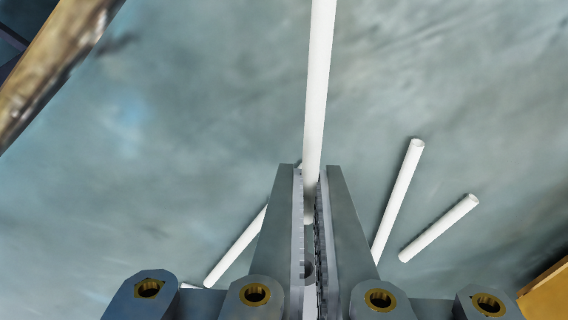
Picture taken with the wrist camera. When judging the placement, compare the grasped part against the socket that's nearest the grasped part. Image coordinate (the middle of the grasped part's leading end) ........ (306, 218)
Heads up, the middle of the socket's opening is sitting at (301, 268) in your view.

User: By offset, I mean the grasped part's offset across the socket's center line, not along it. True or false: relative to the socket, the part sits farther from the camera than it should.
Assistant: False

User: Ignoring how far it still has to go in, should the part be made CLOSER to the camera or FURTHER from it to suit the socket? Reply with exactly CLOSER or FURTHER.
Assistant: FURTHER

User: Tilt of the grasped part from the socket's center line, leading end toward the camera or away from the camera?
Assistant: away

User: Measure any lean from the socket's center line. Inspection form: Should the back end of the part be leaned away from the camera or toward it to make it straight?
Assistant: The back end should be leaned 3.7° away from the camera.

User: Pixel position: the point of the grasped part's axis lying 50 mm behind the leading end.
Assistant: (316, 100)

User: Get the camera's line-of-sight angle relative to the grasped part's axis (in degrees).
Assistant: 38.4 deg

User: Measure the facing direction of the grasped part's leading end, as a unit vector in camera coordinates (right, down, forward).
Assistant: [-0.02, 0.72, 0.69]

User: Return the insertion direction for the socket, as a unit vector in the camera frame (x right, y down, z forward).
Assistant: [-0.02, 0.76, 0.65]

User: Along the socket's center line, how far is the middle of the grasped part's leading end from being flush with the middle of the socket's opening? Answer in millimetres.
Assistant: 33.0 mm

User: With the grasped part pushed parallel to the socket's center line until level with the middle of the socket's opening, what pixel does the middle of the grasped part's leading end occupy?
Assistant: (301, 274)

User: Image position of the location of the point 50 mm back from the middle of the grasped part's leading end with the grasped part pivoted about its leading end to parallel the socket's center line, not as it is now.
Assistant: (316, 94)
